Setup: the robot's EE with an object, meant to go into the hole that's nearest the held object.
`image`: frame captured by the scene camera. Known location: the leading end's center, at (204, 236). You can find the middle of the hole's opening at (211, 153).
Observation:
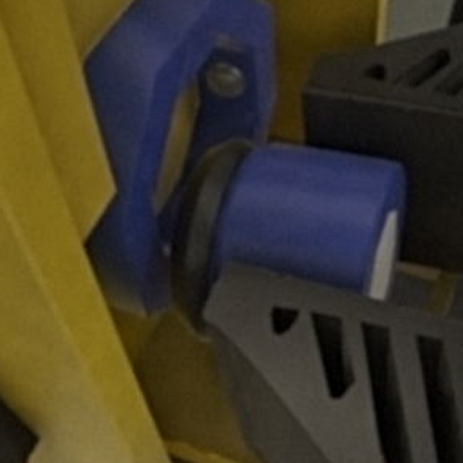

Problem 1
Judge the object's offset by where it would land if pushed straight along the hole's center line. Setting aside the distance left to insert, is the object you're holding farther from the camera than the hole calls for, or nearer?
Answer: Nearer
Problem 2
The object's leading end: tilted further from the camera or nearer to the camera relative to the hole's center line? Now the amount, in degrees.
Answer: Further, 0.7°
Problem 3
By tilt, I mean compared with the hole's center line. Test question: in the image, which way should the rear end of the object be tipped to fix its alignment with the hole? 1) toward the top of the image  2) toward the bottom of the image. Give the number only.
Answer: 2
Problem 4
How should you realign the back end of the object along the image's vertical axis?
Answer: Tilt it down
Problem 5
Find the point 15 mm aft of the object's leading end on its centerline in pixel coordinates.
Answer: (340, 261)
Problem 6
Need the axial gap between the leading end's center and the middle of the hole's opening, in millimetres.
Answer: 2 mm
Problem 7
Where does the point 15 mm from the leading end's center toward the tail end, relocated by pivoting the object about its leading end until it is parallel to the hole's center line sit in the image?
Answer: (337, 275)
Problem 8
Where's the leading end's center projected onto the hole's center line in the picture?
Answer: (232, 158)
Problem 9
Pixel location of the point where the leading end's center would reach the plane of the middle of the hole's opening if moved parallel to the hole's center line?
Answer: (184, 230)
